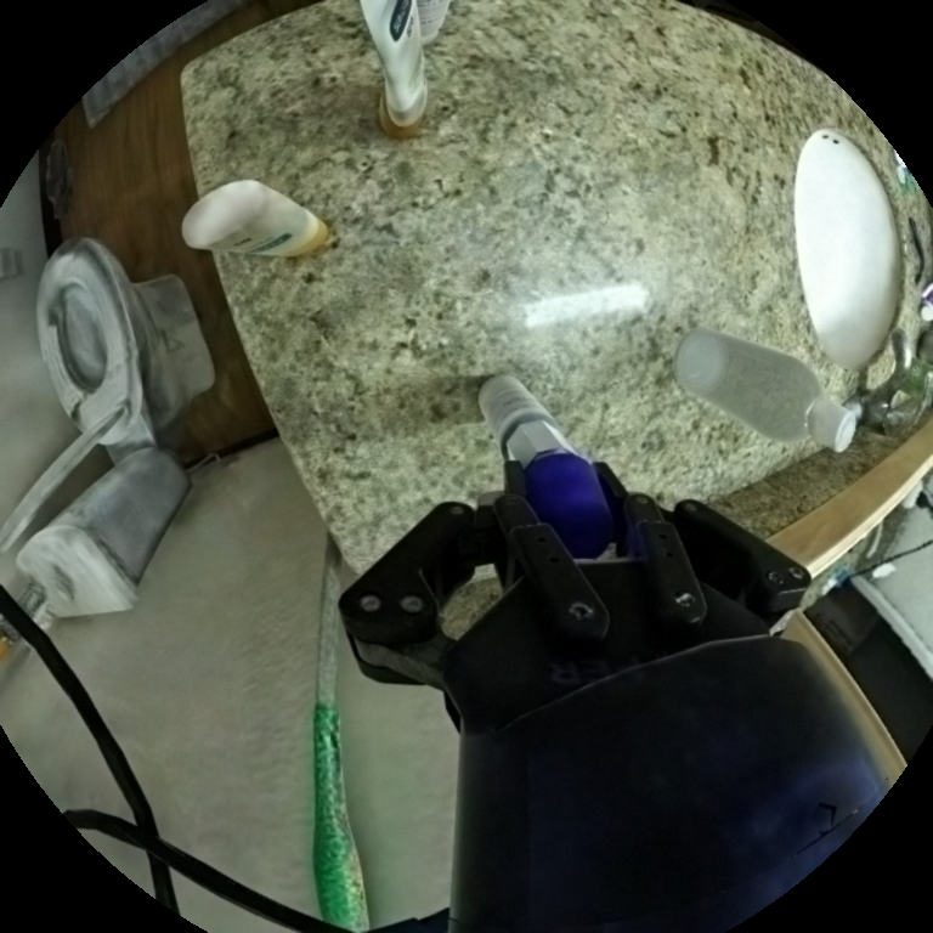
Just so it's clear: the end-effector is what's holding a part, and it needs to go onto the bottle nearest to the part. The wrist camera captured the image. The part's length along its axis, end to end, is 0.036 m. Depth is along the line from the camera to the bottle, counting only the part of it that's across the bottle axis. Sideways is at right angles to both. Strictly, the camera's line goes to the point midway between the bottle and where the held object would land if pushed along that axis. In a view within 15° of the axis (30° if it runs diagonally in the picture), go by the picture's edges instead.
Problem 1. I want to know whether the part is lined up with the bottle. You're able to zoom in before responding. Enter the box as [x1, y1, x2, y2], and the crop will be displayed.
[490, 410, 670, 590]
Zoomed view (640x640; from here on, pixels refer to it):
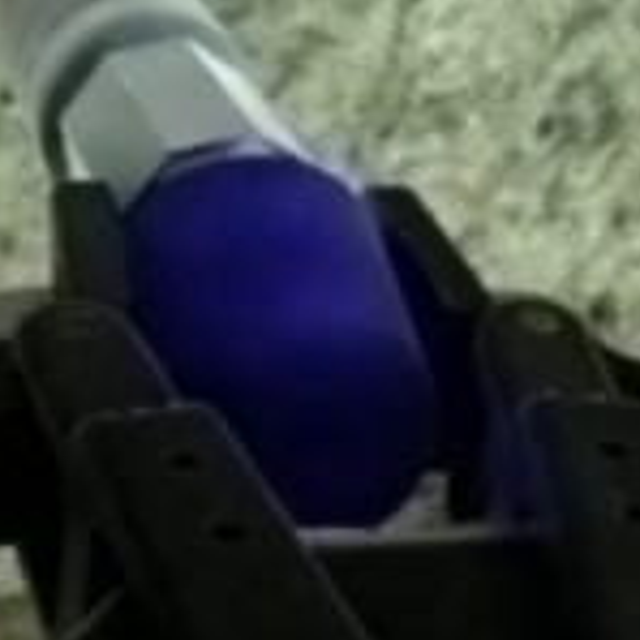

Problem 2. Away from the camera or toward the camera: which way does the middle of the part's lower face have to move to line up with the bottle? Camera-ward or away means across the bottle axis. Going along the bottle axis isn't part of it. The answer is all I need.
toward

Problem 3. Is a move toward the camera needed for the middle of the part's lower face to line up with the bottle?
yes

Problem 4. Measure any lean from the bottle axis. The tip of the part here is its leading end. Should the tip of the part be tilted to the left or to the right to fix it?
The tip should be tilted to the left.

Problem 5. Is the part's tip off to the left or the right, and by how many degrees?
The right, 11°
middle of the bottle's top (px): [223, 236]
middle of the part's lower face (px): [242, 276]
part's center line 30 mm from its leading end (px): [281, 444]
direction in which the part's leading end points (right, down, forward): [0.05, -0.56, 0.83]
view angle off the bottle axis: 36°
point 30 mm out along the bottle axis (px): [307, 370]
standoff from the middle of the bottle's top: 7 mm
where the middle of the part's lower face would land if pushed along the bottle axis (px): [223, 247]
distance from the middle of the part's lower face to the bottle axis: 2 mm
